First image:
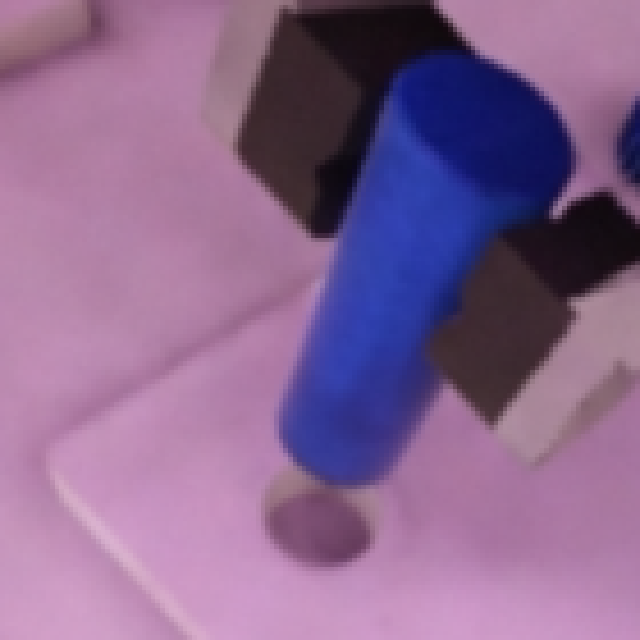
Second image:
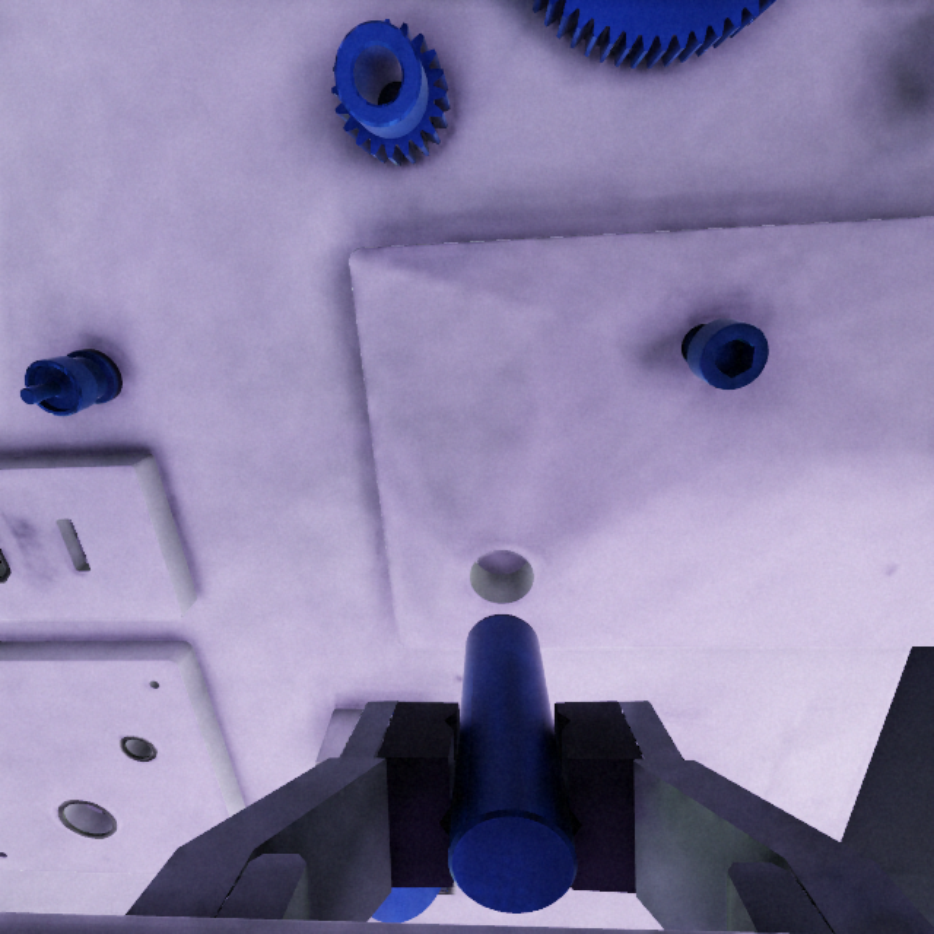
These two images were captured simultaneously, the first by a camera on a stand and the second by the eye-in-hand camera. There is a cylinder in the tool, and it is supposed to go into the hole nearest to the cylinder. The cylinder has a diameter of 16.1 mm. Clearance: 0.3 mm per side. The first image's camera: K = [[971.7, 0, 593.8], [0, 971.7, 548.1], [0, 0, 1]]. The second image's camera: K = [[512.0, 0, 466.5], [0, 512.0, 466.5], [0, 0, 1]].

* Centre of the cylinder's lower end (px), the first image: [342, 431]
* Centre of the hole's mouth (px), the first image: [323, 510]
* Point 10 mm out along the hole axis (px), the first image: [329, 484]
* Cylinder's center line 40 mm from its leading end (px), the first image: [451, 199]
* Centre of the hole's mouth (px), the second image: [501, 577]
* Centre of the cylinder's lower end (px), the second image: [502, 646]
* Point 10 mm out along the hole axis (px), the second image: [502, 601]
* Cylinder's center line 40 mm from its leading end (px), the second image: [508, 803]
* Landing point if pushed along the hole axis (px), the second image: [501, 576]
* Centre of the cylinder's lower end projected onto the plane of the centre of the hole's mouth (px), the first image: [325, 508]

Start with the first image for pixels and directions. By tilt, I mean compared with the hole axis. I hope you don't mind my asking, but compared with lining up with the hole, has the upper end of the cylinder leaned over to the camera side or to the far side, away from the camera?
Far side

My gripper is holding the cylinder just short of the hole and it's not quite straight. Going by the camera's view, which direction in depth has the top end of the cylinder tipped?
Away from the camera

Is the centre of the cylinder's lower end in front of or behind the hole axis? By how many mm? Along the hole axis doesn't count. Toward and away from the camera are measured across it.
Behind, 0.4 mm
